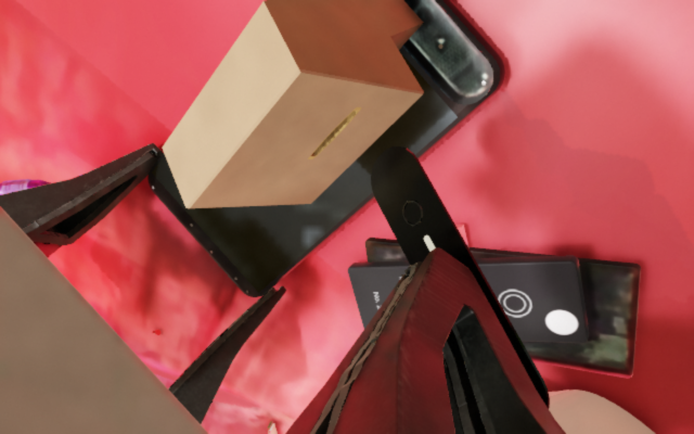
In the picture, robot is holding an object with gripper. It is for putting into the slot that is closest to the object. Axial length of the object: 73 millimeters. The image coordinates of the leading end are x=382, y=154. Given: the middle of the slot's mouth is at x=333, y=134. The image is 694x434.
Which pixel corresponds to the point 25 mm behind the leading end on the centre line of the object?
x=428, y=238
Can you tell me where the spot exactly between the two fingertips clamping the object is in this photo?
x=436, y=277
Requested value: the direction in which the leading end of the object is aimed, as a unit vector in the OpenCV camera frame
[-0.43, -0.85, 0.32]
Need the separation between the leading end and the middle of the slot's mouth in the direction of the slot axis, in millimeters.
11.2 mm
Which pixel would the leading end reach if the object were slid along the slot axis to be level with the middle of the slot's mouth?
x=363, y=119
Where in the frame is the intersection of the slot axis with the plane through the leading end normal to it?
x=352, y=169
